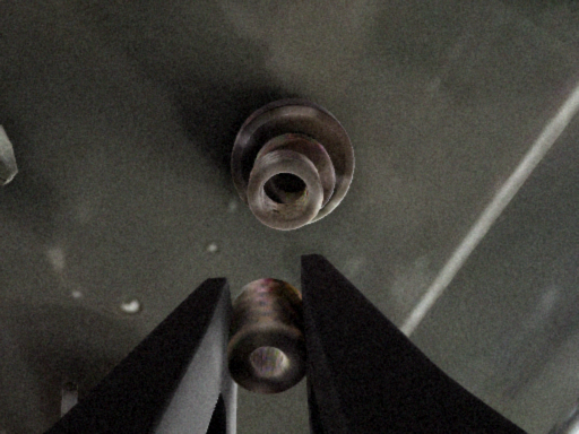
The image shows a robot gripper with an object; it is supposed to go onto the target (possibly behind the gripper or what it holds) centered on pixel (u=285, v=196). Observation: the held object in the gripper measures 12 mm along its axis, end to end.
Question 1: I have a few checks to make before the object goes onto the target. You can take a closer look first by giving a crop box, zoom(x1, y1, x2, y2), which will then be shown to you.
zoom(70, 80, 420, 430)
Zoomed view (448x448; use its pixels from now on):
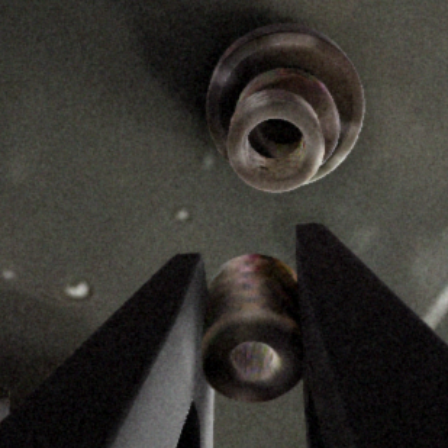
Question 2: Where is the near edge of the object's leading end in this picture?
(253, 250)
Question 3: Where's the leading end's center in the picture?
(255, 292)
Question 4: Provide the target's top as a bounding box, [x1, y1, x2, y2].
[226, 101, 324, 194]
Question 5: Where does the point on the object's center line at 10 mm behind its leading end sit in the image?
(254, 348)
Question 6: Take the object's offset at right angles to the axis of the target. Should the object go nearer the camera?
Yes
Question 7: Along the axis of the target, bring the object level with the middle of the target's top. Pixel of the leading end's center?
(256, 191)
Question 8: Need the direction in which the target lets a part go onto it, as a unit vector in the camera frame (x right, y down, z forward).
[-0.04, -0.37, 0.93]
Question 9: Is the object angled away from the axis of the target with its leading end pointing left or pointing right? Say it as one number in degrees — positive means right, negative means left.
0
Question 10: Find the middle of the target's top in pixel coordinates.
(276, 148)
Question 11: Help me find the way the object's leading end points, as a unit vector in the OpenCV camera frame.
[-0.03, -0.39, 0.92]
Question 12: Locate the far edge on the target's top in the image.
(277, 194)
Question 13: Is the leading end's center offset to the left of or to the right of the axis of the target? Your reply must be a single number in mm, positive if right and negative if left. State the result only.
-3.5
